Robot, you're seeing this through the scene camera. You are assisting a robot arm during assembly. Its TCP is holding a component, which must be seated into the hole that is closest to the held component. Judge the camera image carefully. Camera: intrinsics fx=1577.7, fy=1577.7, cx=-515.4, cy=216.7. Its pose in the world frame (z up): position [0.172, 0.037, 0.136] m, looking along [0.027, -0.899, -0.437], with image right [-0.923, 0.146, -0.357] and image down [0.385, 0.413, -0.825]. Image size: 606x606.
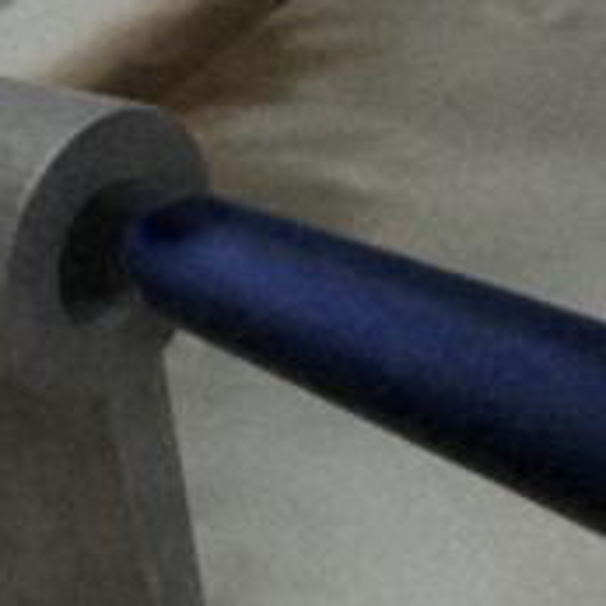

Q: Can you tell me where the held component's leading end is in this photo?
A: (145, 240)

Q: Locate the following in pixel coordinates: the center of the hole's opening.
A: (113, 256)

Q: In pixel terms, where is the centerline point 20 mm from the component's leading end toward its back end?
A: (372, 331)

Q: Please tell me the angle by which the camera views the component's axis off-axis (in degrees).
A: 48

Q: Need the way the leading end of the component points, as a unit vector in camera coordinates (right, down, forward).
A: [-0.37, -0.28, 0.89]

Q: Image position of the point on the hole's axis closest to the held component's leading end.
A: (125, 260)

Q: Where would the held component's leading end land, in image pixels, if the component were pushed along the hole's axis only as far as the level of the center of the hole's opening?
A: (133, 236)

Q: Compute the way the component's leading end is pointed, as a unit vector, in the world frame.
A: [0.25, -0.97, -0.02]

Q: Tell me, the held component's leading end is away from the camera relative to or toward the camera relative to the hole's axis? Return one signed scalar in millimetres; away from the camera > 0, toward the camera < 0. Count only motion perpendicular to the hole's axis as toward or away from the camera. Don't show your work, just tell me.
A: 1.5

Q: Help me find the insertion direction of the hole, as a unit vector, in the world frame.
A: [0.39, -0.92, 0.00]

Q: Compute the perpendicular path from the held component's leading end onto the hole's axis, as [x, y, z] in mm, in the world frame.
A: [2.2, 0.9, -0.3]

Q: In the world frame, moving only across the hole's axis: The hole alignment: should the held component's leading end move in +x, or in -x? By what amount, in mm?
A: 2.2 mm +x

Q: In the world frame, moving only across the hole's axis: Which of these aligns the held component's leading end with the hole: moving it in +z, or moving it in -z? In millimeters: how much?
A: 0.3 mm -z

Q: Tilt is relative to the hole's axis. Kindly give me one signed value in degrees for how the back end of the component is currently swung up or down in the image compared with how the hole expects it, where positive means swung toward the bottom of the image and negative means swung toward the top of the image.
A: +5°

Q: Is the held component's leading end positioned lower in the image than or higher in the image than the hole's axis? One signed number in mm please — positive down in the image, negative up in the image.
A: -1.9

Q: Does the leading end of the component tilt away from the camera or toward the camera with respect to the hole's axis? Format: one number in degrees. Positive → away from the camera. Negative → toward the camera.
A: 7
